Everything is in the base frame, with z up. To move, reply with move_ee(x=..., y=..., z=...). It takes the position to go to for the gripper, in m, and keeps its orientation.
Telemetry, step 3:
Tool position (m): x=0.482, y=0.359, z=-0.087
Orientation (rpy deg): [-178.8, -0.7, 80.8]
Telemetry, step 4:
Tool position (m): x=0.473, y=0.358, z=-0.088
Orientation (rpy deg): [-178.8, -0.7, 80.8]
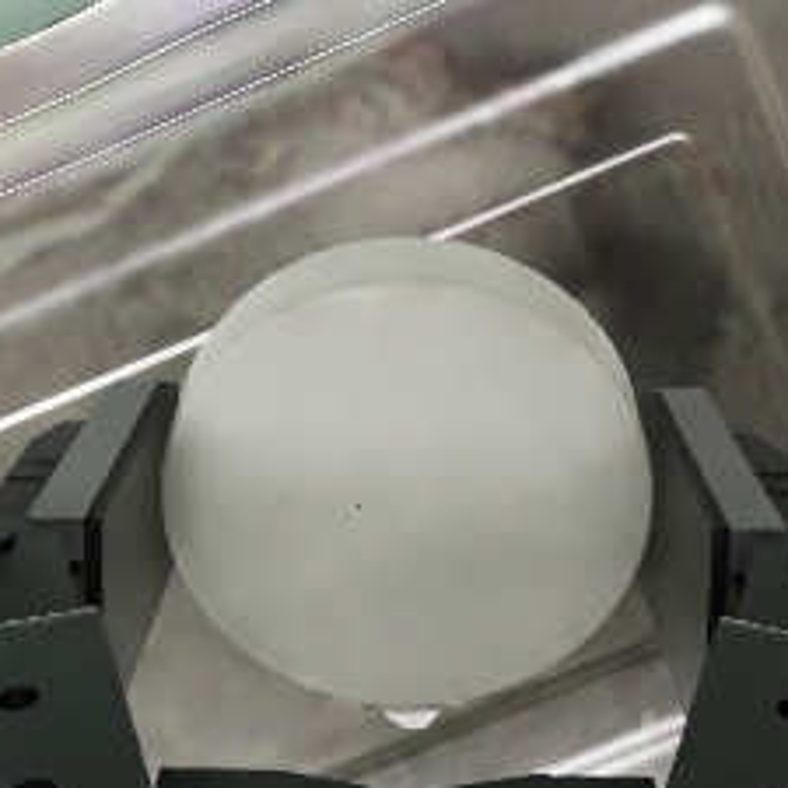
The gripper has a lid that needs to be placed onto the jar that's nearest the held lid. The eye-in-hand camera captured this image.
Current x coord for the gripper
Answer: 0.473 m

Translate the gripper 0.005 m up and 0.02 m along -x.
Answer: move_ee(x=0.453, y=0.358, z=-0.083)

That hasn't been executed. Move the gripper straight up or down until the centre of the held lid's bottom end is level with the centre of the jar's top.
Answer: move_ee(x=0.473, y=0.358, z=-0.101)
